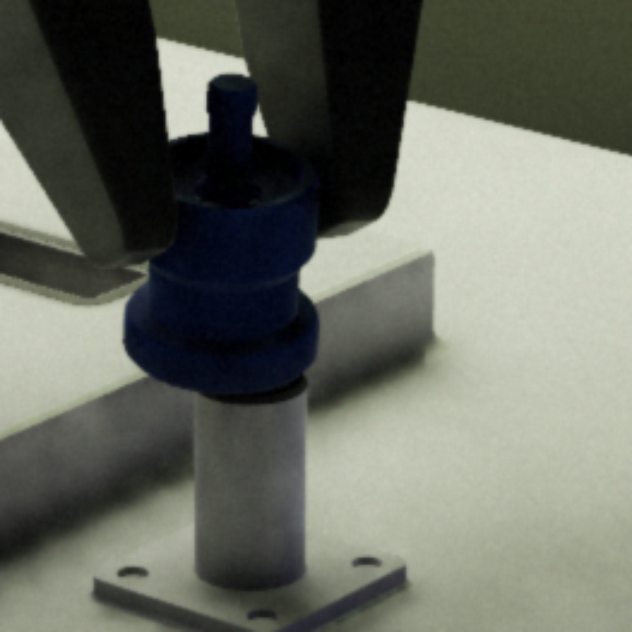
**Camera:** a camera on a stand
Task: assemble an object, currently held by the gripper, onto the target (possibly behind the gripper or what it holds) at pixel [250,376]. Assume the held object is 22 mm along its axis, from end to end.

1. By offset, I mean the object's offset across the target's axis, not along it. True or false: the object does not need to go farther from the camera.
True
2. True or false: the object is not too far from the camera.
False
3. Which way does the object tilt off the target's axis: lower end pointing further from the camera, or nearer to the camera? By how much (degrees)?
8 deg further
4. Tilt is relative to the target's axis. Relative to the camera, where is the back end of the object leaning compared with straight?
Toward the camera
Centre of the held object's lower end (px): (220, 349)
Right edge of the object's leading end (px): (318, 352)
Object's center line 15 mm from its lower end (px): (228, 167)
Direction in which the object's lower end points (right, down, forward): [-0.07, 0.87, 0.49]
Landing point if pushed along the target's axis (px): (220, 367)
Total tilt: 8 deg
